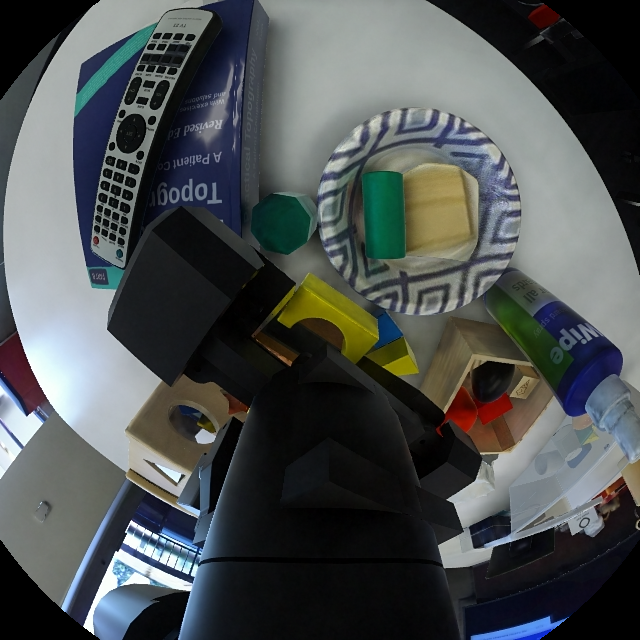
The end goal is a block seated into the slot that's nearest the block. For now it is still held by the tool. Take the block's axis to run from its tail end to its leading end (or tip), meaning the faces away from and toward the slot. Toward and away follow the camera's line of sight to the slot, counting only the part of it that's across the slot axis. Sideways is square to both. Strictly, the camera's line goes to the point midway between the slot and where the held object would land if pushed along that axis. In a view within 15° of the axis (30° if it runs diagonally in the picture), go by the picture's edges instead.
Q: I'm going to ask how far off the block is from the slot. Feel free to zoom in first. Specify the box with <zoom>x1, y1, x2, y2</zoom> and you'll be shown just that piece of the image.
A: <zoom>250, 280, 380, 410</zoom>
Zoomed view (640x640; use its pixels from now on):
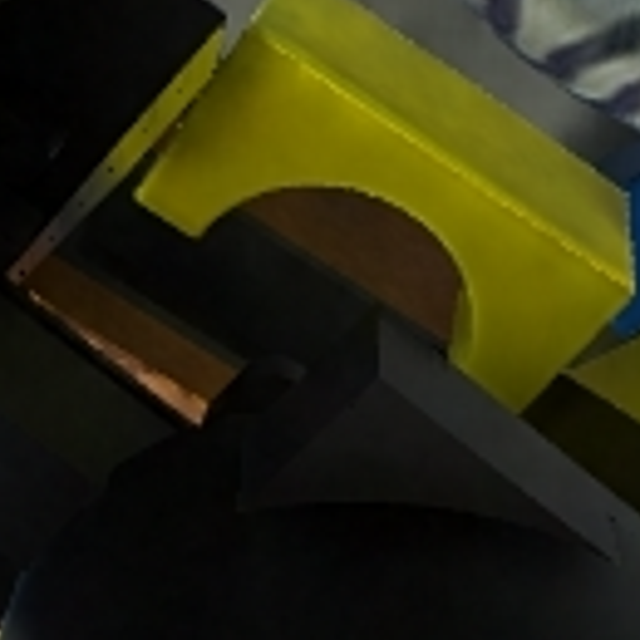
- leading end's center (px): (336, 270)
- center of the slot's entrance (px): (282, 311)
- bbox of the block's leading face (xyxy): [129, 111, 508, 440]
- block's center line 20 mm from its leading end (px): (416, 171)
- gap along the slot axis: 10 mm
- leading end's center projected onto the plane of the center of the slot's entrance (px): (297, 315)
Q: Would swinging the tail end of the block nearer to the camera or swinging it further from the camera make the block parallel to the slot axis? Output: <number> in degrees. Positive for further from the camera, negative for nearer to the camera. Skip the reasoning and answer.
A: +1
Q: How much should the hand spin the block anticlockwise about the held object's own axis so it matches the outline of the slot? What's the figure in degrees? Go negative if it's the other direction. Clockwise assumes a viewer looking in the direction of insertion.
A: +3
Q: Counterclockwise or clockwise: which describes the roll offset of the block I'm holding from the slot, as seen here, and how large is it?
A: Clockwise, 3°.
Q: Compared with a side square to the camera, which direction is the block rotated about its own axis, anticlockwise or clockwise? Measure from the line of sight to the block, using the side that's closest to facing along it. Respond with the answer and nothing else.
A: anticlockwise
